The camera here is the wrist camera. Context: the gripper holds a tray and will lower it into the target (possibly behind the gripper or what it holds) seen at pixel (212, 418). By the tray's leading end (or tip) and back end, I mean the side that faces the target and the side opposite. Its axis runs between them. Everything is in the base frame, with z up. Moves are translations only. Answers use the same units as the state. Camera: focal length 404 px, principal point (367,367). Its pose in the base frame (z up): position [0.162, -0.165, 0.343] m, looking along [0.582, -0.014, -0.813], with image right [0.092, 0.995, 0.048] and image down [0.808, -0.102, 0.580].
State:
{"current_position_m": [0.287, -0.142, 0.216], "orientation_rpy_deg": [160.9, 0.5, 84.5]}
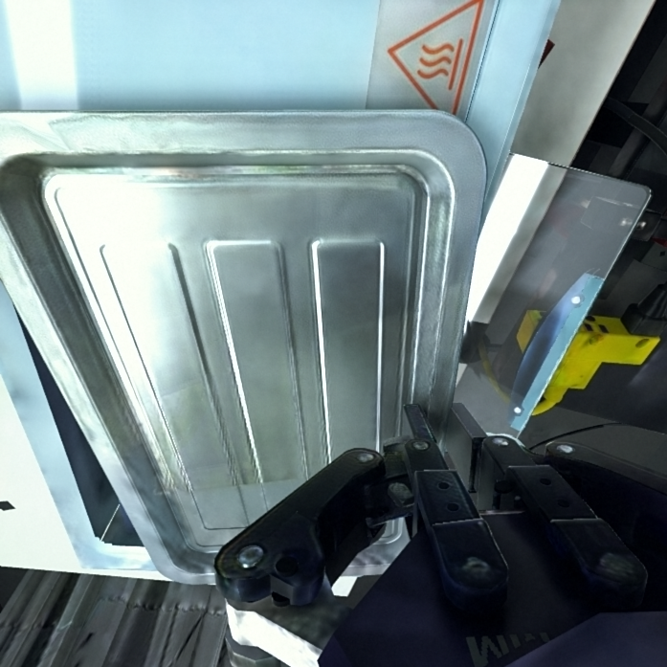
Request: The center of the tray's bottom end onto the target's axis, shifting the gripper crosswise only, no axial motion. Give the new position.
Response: [0.290, -0.173, 0.216]
